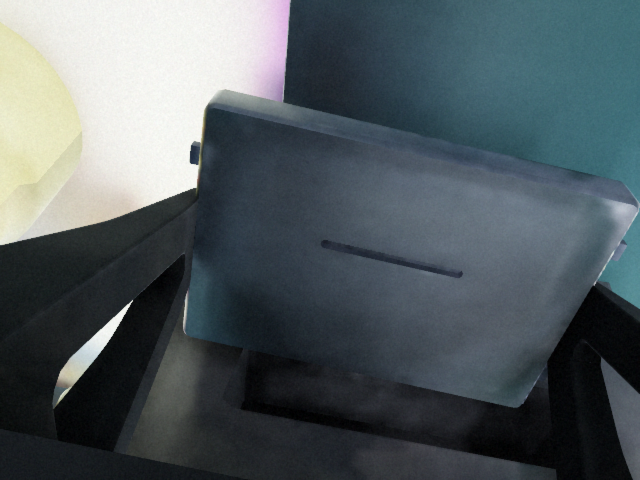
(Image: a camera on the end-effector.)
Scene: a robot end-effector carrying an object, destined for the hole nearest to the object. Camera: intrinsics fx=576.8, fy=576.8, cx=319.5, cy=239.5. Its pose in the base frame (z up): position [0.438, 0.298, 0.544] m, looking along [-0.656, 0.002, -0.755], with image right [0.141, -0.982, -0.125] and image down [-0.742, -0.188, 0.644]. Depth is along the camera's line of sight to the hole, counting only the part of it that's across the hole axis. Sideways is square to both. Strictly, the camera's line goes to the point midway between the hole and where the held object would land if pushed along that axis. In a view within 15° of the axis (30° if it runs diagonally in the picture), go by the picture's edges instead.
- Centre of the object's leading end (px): (354, 348)
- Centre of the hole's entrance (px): (413, 400)
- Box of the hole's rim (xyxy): [225, 336, 605, 472]
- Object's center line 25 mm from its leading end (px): (381, 266)
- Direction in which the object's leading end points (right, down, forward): [-0.20, 0.81, 0.55]
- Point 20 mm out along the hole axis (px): (437, 347)
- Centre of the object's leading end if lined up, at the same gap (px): (420, 384)
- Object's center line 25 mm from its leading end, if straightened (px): (375, 274)
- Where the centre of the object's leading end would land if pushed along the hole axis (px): (349, 365)
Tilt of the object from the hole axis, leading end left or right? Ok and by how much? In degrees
Left, 1 degree
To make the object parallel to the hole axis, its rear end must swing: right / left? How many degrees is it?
Left, 1 degree
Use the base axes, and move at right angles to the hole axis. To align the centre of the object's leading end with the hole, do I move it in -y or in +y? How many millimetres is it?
-y, 16.0 mm
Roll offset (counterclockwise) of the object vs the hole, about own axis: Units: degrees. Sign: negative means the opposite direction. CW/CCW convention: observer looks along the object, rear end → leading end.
0
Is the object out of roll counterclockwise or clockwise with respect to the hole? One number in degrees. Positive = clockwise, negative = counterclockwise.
0
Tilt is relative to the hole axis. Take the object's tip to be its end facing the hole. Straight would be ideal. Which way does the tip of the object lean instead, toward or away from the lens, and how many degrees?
Toward the lens, 8°
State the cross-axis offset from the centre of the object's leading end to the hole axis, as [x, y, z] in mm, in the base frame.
[0.0, -16.0, 6.6]
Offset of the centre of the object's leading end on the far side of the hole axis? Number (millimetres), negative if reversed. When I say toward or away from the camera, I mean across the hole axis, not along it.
2.6
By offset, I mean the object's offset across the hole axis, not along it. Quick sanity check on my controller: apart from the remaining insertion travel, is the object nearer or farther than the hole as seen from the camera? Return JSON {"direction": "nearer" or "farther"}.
{"direction": "farther"}
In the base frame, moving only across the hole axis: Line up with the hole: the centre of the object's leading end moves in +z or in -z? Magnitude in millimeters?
+z, 6.6 mm
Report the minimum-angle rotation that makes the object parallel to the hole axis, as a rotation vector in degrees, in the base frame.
[0, -8, 3]
